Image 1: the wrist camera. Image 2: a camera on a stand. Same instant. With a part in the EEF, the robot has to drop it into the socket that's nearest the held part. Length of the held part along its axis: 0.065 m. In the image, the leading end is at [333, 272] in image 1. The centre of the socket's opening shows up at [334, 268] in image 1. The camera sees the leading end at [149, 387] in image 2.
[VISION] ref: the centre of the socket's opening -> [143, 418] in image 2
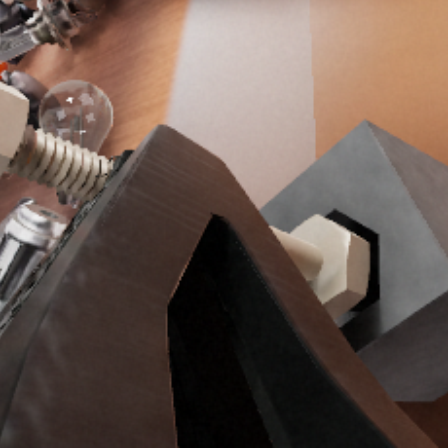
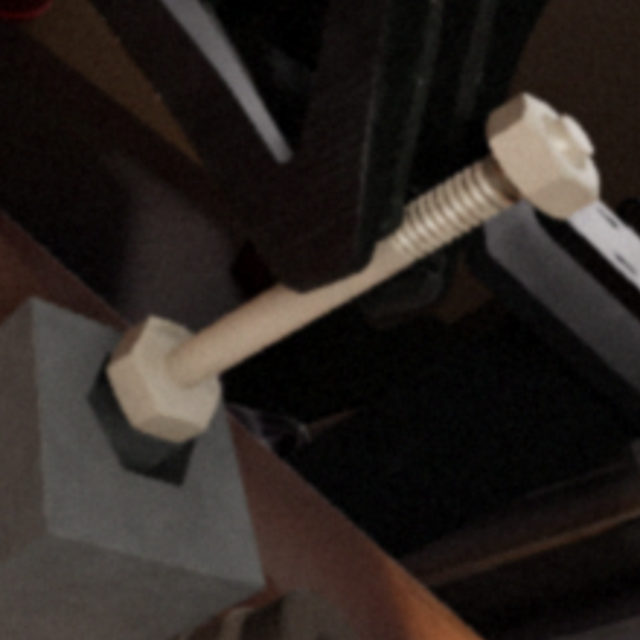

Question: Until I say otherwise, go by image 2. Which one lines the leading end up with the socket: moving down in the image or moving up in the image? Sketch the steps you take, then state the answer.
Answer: Leading end at [149, 387], socket at [143, 418]
Gap along the axis ≈ 3.7 mm
Pushed straight in, it lands at [133, 400]
Its miss has a component of 20.4 px up in the image
Scale that way ≈ 7.26 px/mm
Offset = 20.4 / 7.26 = 2.8 mm
Answer: Down
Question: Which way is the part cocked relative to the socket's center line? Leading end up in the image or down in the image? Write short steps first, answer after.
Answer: Leading end at [149, 387]
50 mm back along its center line: [448, 211]
If it were straight, that would be at [433, 174]
The difference has a component of 38.3 px down in the image
At about 9.26 px/mm, that's 38.3 / 9.26 = 4.1 mm
Its tail end leans asin(4.1 / 50) = 5° that way, so its leading end points up in the image
Answer: Up
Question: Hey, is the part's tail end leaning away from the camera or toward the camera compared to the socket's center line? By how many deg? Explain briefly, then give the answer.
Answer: If it were straight, the part would be seen about 54° from end-on
It's seen about 49° from end-on
Its tail end leans 54 - 49 = 5° toward the camera, so its leading end points away from the camera
Answer: Toward, 5 deg
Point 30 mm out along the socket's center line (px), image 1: [211, 236]
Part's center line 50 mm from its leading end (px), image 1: [72, 170]
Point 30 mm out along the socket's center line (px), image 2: [297, 305]
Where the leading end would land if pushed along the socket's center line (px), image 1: [345, 275]
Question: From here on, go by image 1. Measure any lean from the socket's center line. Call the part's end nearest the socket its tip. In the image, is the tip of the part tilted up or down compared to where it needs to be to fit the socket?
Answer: down
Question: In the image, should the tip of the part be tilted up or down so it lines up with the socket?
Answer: up
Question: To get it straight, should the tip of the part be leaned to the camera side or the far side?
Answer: Lean it 4° to the far side.
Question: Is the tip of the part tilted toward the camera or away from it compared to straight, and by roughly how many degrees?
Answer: Toward the camera, 4°
